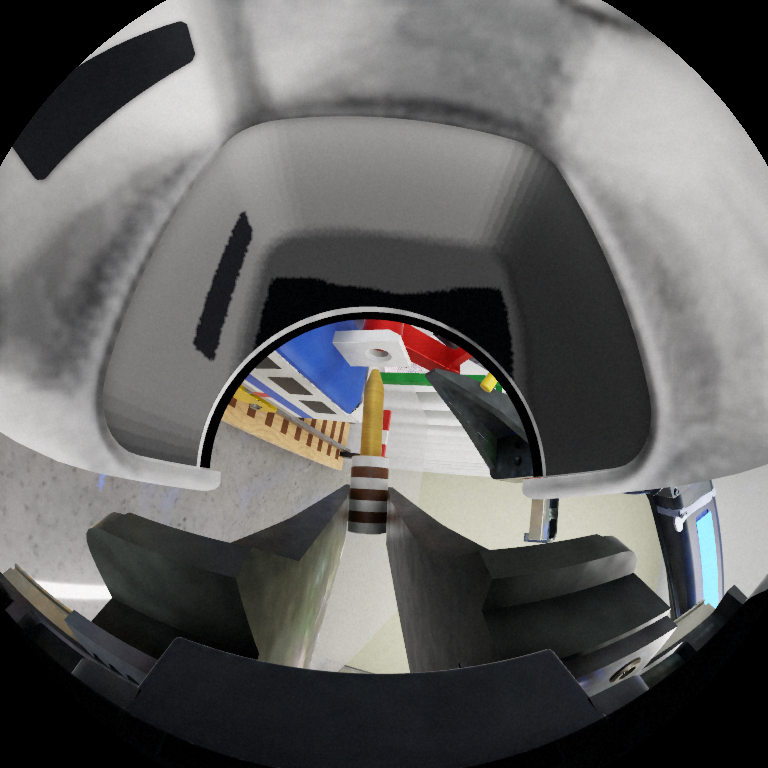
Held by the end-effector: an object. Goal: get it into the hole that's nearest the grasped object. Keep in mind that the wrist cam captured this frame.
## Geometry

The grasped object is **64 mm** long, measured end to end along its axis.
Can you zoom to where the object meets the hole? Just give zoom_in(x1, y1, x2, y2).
zoom_in(300, 320, 440, 460)
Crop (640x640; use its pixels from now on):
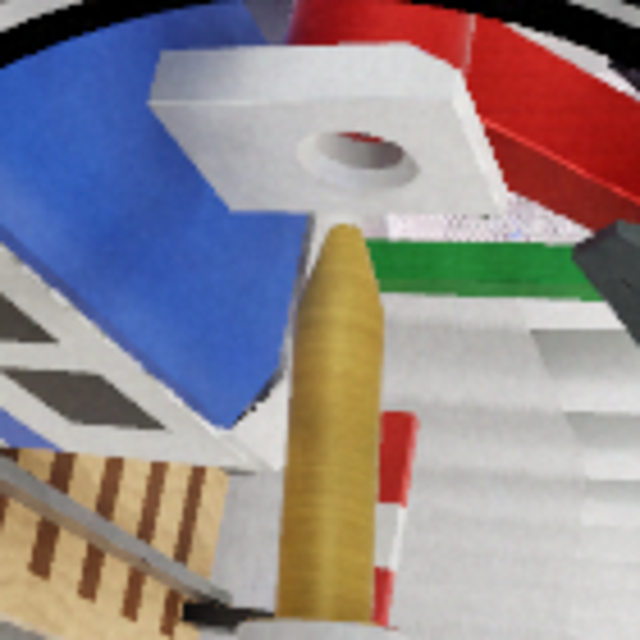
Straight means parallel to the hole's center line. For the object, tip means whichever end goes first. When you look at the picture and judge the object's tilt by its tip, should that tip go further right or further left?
The tip should go further right.
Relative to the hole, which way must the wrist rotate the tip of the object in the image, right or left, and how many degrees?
Right, 8 degrees
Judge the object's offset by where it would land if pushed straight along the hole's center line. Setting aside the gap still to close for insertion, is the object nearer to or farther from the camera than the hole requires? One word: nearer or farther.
nearer
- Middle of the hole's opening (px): [358, 160]
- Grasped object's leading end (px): [344, 231]
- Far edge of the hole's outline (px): [353, 183]
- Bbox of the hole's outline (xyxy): [305, 133, 412, 185]
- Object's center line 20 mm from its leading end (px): [332, 448]
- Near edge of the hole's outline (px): [363, 135]
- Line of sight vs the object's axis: 66 deg
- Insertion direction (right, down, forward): [0.17, -0.91, 0.37]
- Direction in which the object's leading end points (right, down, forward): [0.04, -0.93, 0.37]
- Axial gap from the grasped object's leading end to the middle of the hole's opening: 8 mm
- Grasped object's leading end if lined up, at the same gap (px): [341, 240]
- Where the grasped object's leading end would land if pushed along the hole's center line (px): [361, 150]
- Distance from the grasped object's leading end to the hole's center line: 2 mm
